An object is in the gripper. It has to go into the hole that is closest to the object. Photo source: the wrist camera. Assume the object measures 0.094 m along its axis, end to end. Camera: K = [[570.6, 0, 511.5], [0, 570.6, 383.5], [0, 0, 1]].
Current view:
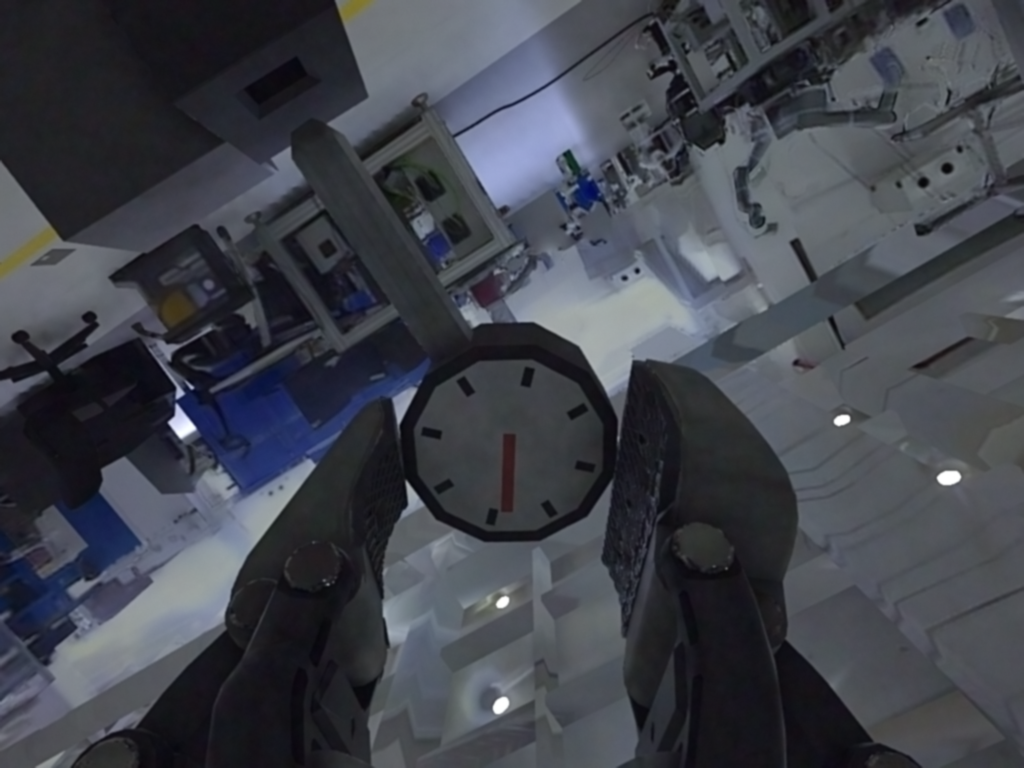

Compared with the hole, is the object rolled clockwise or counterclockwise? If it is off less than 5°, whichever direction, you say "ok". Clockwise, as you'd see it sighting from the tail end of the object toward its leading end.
Counterclockwise
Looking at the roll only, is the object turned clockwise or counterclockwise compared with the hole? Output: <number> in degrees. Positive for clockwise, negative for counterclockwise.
-11.9
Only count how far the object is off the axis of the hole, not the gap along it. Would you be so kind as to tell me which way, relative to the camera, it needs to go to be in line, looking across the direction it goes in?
Toward the camera
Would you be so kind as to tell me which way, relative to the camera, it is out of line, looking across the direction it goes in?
Away from the camera
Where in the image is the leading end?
[305, 126]
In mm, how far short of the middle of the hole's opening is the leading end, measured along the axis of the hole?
4 mm
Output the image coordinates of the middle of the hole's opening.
[280, 87]
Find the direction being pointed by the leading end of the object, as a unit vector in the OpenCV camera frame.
[-0.53, -0.81, -0.27]
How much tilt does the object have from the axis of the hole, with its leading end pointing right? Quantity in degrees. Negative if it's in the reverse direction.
-1.0
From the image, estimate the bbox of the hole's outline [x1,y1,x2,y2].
[237, 53, 318, 117]
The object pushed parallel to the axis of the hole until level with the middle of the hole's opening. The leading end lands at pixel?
[291, 106]
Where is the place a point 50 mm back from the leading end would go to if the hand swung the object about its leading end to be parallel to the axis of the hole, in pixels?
[451, 352]
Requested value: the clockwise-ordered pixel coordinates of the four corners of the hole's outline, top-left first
[237, 94], [303, 53], [318, 81], [260, 117]
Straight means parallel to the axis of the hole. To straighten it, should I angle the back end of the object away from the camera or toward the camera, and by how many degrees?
Toward the camera, 4.0 degrees
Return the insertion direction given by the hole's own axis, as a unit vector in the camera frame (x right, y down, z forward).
[-0.52, -0.83, -0.20]
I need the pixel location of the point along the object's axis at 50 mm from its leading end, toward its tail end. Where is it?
[454, 348]
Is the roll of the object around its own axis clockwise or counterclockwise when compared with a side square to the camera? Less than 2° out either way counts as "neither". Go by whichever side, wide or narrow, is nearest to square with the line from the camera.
Counterclockwise
